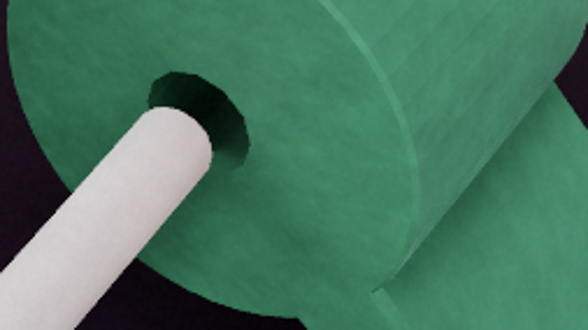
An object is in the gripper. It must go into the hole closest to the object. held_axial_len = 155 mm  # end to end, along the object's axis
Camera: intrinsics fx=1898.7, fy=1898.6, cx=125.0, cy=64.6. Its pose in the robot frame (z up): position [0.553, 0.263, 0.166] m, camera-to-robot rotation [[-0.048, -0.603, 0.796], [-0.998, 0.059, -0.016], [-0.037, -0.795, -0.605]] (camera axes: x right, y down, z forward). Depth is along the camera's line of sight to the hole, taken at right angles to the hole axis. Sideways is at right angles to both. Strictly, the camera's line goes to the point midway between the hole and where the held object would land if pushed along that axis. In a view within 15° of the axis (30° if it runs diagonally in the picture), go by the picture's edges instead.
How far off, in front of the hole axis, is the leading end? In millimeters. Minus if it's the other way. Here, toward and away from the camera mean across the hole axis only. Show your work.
Leading end at [181, 135], hole at [198, 123]
Gap along the axis ≈ 2.3 mm
Pushed straight in, it lands at [194, 122]
Its miss has a component of 2.5 px away from the viewer
Scale that way ≈ 6.31 px/mm
Offset = 2.5 / 6.31 = 0.4 mm
=> -0.4
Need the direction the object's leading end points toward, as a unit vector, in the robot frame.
[0.79, -0.60, 0.11]
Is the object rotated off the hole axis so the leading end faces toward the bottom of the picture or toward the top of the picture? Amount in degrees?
4° up
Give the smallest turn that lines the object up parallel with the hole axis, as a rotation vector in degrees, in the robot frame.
[4, 5, 0]
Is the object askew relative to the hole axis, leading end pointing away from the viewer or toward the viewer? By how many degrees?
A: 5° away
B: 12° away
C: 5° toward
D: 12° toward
C
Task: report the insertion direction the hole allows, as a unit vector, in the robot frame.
[0.79, -0.61, 0.00]
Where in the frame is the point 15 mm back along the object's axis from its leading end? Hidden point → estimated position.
[98, 231]
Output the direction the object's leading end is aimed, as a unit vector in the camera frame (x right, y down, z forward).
[0.56, -0.60, 0.57]
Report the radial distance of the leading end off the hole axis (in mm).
0.5
